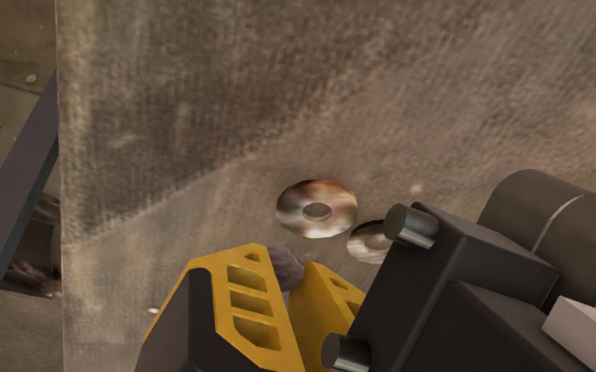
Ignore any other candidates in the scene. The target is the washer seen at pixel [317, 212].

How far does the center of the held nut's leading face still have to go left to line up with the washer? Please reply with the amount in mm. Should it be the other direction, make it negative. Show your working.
Leading end at (276, 261), washer at (317, 212)
Gap along the axis ≈ 21.0 mm
Pushed straight on, it lands at (278, 212)
Its miss has a component of 38.7 px left
Scale that way ≈ 2.82 px/mm
Offset = 38.7 / 2.82 = 13.7 mm
So: -13.7
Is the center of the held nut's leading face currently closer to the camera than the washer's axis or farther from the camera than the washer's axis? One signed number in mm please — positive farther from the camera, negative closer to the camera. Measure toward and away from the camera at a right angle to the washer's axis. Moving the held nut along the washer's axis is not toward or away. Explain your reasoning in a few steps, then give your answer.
Leading end at (276, 261), washer at (317, 212)
Gap along the axis ≈ 21.0 mm
Pushed straight on, it lands at (278, 212)
Its miss has a component of 0.7 px closer to the camera
Scale that way ≈ 1.8 px/mm
Offset = 0.7 / 1.8 = 0.4 mm
So: -0.4
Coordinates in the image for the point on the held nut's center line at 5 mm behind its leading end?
(277, 273)
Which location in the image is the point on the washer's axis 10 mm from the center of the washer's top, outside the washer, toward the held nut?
(317, 235)
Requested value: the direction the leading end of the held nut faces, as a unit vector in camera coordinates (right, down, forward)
[-0.05, -0.68, 0.74]
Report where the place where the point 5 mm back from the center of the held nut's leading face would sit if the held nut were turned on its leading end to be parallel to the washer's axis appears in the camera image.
(276, 274)
